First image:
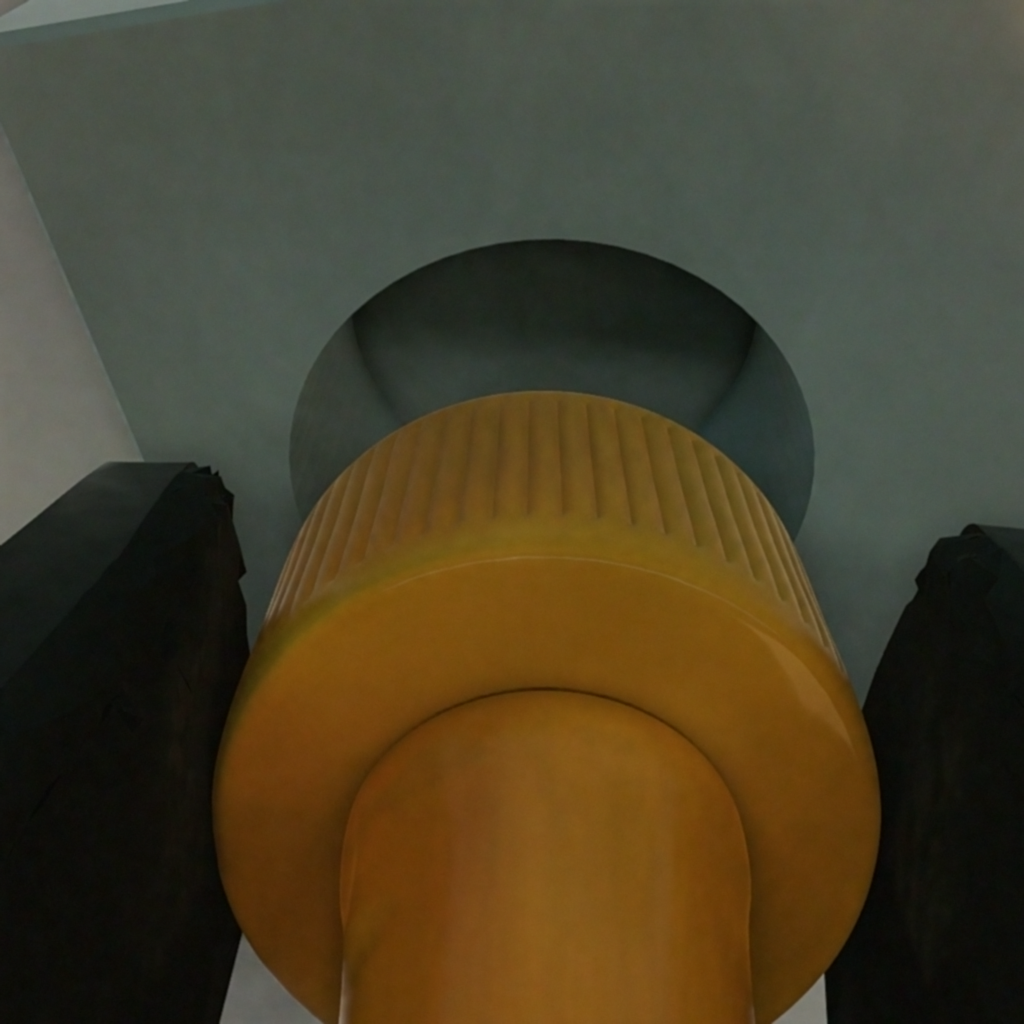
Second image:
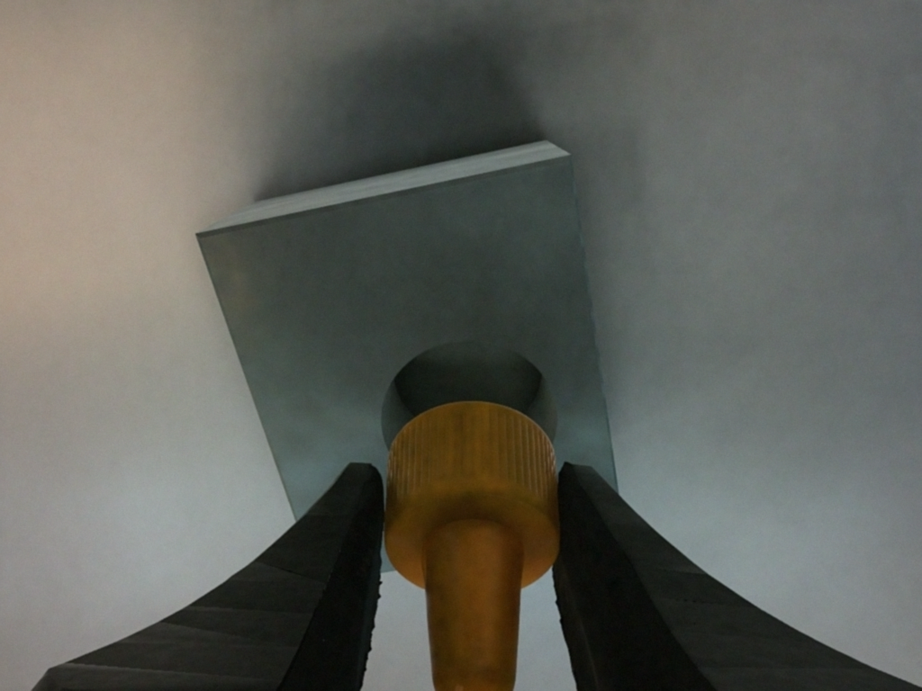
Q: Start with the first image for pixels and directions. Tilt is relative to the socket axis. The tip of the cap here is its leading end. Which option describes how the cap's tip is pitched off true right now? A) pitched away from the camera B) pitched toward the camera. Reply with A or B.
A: A
